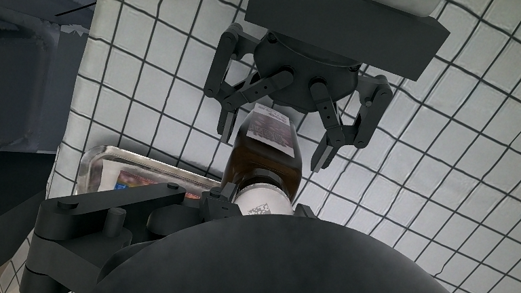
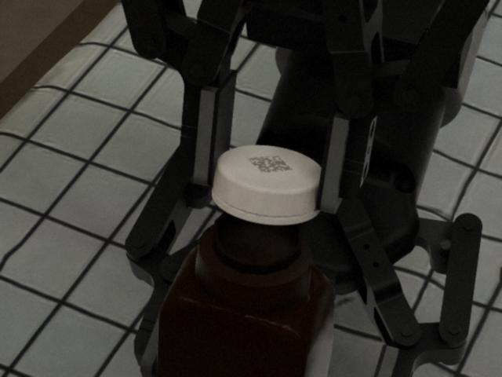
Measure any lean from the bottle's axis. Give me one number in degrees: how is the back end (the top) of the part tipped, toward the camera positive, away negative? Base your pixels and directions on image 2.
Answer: -17°

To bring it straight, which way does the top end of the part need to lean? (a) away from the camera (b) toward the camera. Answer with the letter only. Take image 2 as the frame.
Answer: b

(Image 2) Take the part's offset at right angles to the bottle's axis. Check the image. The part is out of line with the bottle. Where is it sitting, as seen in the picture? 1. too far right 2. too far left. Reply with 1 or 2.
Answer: 1

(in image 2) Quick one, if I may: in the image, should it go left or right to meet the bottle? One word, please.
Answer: left

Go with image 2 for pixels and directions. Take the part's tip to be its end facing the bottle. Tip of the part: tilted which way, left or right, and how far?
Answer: 4° to the left

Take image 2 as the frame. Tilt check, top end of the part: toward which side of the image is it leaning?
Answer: Right

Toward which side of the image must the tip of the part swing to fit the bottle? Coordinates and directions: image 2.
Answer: Right

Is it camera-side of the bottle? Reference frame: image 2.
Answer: Yes.
